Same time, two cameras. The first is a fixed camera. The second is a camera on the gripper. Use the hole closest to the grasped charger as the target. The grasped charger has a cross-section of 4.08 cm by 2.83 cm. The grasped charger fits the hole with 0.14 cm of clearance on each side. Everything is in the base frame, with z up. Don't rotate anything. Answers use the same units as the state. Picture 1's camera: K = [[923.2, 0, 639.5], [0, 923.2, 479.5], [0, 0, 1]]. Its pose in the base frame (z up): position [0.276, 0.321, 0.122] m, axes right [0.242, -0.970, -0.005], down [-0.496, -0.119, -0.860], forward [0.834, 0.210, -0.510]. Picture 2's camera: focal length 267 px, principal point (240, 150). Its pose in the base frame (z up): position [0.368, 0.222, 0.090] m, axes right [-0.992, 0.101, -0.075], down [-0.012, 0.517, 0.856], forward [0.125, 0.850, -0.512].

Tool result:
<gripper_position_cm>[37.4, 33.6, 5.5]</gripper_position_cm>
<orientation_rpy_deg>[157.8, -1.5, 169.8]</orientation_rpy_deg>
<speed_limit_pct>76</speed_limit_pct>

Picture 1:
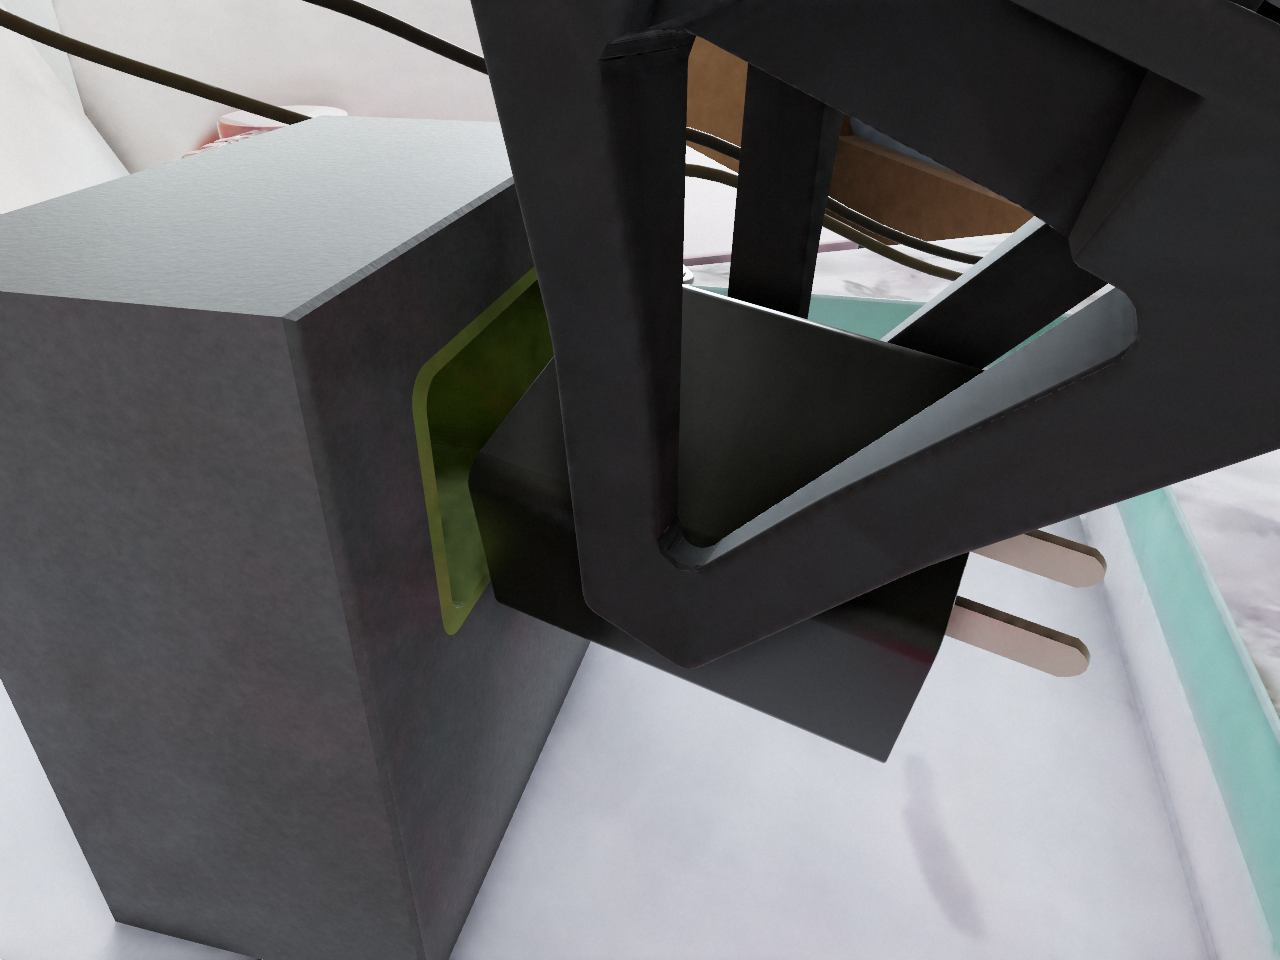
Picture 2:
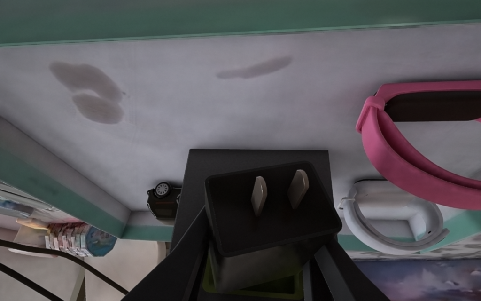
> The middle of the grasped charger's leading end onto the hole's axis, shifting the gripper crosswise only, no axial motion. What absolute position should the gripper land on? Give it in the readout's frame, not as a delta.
[37.4, 33.6, 5.5]
